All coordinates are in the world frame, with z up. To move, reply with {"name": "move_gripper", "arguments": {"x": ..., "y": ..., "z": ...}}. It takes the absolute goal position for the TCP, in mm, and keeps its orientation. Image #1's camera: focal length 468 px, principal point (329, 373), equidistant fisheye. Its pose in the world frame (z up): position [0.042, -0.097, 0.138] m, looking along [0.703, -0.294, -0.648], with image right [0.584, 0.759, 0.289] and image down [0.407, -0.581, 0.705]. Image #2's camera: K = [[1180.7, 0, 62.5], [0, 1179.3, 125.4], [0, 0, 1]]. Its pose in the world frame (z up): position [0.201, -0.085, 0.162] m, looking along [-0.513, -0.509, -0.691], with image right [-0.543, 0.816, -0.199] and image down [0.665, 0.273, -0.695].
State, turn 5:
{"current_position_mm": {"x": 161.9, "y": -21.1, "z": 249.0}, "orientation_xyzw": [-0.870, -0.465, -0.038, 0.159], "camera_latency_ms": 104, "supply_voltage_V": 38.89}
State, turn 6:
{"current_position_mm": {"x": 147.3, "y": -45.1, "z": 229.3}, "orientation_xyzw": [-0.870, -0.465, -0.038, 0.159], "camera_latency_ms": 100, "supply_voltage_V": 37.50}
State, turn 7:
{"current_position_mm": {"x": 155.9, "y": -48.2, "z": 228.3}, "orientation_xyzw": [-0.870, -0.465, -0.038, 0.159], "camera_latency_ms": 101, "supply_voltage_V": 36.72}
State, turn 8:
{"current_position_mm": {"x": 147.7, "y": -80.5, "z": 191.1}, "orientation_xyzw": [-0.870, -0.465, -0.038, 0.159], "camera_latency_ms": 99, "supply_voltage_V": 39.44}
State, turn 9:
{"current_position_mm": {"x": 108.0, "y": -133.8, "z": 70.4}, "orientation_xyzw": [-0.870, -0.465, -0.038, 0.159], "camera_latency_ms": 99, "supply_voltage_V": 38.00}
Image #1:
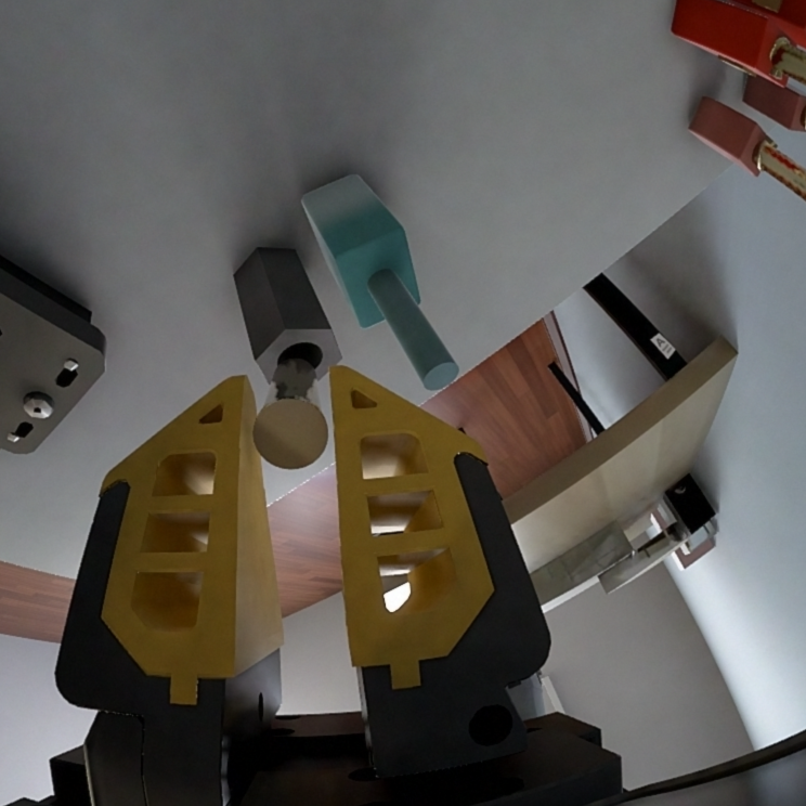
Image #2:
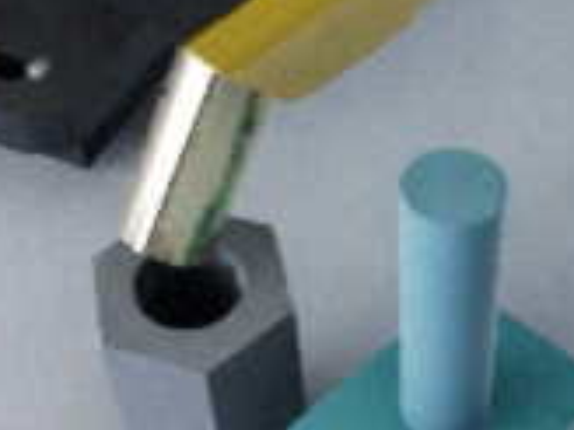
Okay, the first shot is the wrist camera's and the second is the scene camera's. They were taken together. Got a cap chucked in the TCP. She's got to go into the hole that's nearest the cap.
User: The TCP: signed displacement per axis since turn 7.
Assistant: {"x": -47.9, "y": -85.6, "z": -157.9}
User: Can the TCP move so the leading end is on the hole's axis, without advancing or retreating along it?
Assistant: {"name": "move_gripper", "arguments": {"x": 109.0, "y": -130.7, "z": 70.4}}
